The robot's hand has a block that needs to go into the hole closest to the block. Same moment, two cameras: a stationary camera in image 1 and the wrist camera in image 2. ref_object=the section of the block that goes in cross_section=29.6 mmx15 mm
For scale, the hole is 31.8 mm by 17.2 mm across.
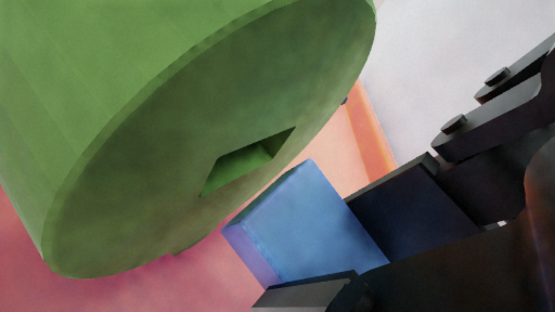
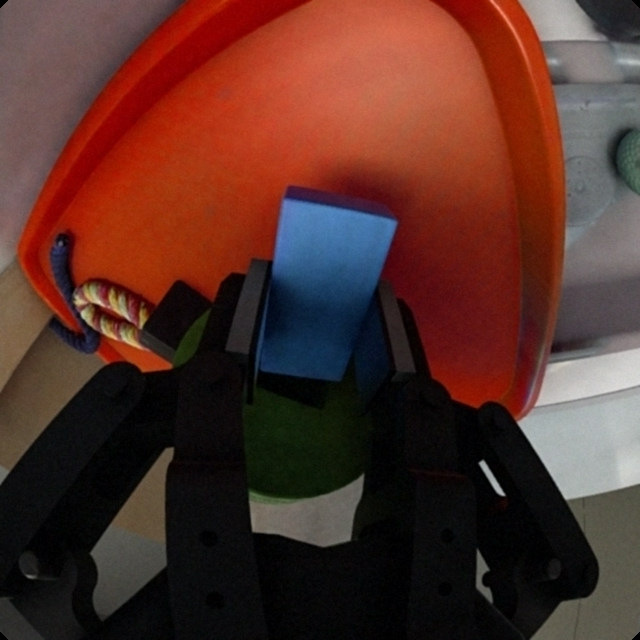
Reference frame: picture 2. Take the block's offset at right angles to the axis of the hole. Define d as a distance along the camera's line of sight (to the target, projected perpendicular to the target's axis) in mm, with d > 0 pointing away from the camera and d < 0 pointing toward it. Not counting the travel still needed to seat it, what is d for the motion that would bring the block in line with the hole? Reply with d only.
-2.3
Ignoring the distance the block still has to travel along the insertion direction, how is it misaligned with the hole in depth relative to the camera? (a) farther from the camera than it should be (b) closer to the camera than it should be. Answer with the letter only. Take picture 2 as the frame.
a
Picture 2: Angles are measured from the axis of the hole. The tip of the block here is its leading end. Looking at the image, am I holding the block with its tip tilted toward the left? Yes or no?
No
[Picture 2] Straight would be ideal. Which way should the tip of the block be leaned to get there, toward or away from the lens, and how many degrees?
Away from the lens, 13°
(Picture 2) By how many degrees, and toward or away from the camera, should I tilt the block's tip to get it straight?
13 degrees, away from the camera.
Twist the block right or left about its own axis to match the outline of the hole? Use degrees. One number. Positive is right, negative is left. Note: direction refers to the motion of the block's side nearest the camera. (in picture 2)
-11
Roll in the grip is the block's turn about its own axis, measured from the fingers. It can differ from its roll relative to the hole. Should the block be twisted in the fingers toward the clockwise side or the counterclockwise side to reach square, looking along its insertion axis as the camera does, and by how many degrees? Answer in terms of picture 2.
the counterclockwise side, 2 degrees
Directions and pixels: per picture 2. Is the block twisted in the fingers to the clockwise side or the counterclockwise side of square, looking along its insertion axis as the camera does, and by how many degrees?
the clockwise side, 2 degrees
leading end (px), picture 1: [266, 191]
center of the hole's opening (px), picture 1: [251, 159]
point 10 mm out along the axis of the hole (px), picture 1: [274, 185]
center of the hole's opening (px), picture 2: [290, 378]
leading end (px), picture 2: [301, 363]
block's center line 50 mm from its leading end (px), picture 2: [330, 236]
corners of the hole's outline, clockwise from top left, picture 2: [260, 346], [332, 373], [323, 410], [244, 381]
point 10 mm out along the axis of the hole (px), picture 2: [295, 366]
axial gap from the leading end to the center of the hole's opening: 0.95 cm
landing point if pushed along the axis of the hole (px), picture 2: [295, 374]
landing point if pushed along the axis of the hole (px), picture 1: [244, 165]
